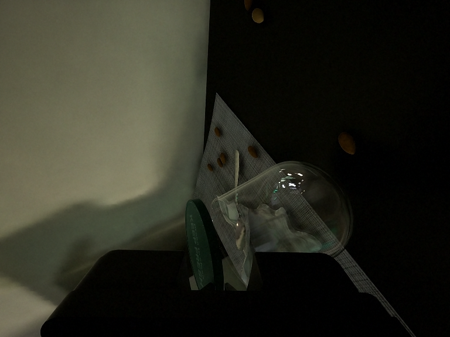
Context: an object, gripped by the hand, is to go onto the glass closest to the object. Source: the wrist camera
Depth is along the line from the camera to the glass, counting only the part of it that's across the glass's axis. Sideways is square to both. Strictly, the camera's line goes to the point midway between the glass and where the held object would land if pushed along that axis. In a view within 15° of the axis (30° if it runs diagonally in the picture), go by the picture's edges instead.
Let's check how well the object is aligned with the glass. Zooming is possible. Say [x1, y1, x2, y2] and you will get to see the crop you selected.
[160, 177, 320, 337]
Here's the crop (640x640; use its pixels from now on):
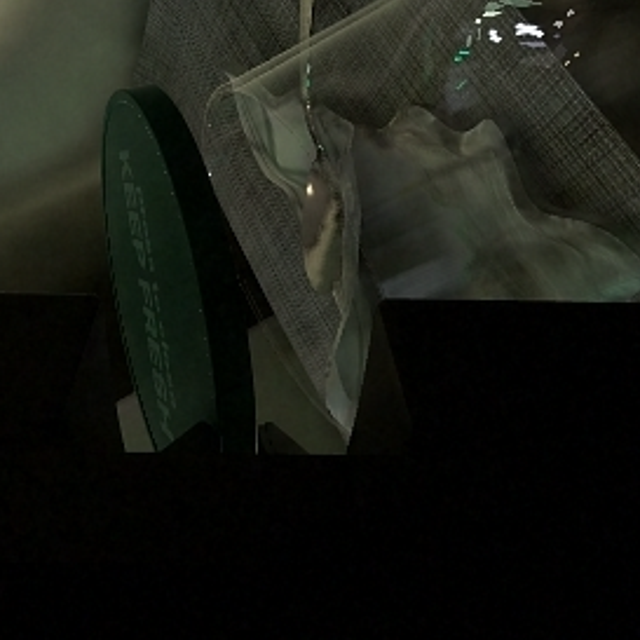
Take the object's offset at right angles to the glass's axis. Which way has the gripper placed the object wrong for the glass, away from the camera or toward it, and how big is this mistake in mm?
Away from the camera, 31.0 mm.
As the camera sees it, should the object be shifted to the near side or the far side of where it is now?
the near side
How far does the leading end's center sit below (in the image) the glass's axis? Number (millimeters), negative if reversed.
-5.6
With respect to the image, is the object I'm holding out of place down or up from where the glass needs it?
up
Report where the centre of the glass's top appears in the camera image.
(285, 259)
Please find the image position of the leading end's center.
(177, 281)
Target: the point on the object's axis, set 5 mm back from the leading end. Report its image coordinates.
(155, 287)
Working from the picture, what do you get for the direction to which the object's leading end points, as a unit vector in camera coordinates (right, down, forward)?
[0.92, -0.11, 0.39]
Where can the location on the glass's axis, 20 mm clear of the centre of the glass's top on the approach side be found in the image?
(192, 307)
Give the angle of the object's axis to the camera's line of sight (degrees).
77 deg
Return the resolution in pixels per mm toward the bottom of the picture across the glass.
5.5
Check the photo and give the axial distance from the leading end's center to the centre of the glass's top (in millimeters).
13.6 mm
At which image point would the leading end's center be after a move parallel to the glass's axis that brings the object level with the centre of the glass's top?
(231, 254)
